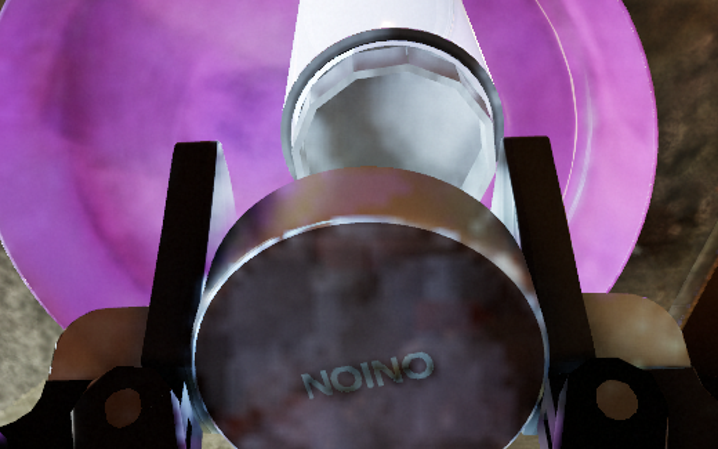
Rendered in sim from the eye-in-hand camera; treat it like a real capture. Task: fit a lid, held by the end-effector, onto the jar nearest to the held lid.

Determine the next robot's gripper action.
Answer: Move the lid 5.6 mm to the right and 2.9 mm further from the camera. Then slide it straight on.

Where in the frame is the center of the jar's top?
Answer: (393, 160)

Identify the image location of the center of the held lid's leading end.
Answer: (368, 310)

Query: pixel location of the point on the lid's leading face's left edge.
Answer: (207, 319)

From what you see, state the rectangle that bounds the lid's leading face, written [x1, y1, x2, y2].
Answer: [205, 165, 532, 431]

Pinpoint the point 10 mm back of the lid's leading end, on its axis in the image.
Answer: (368, 359)

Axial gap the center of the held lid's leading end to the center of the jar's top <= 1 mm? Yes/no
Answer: No

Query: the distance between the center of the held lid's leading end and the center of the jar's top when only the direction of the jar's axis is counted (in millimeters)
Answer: 48.2 mm

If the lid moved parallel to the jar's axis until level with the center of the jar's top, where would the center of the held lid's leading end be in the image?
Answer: (362, 148)

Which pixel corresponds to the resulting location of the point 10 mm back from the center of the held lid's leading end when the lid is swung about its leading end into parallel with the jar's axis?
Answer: (370, 360)

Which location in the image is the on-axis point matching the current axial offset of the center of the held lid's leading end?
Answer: (411, 325)
